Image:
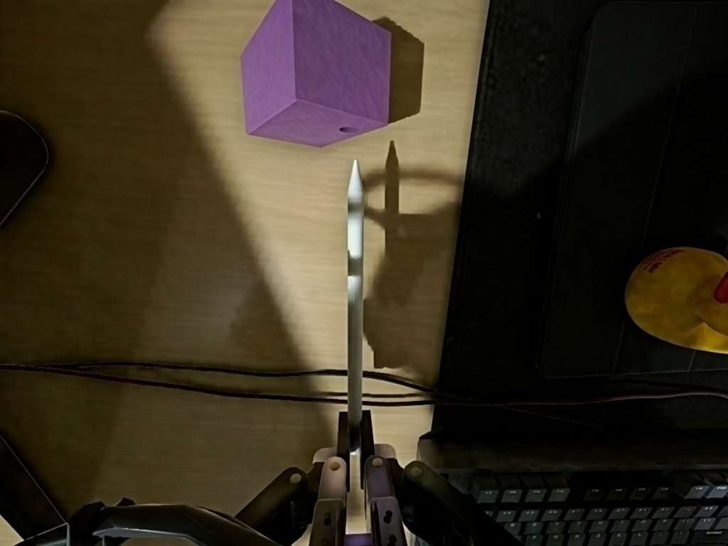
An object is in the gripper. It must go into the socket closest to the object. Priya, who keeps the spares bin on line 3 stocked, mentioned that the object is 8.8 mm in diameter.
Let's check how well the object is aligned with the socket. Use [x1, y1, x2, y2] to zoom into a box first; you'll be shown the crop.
[290, 60, 430, 200]
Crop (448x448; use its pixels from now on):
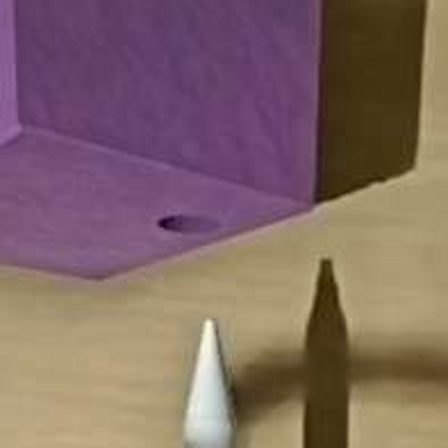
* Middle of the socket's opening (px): [189, 224]
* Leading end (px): [210, 318]
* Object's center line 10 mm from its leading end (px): [210, 381]
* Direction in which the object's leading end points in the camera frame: [0.01, -0.99, -0.17]
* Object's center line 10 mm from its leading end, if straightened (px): [209, 382]
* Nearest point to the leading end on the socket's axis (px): [189, 324]
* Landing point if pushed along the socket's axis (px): [211, 215]
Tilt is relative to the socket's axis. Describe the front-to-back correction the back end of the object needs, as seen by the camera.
Leaning away from the camera
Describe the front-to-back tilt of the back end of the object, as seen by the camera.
Leaning toward the camera
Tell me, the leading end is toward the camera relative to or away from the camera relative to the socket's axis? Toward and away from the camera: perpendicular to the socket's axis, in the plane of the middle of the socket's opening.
Toward
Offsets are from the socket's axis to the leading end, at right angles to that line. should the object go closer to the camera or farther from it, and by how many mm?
farther from the camera, 5.6 mm
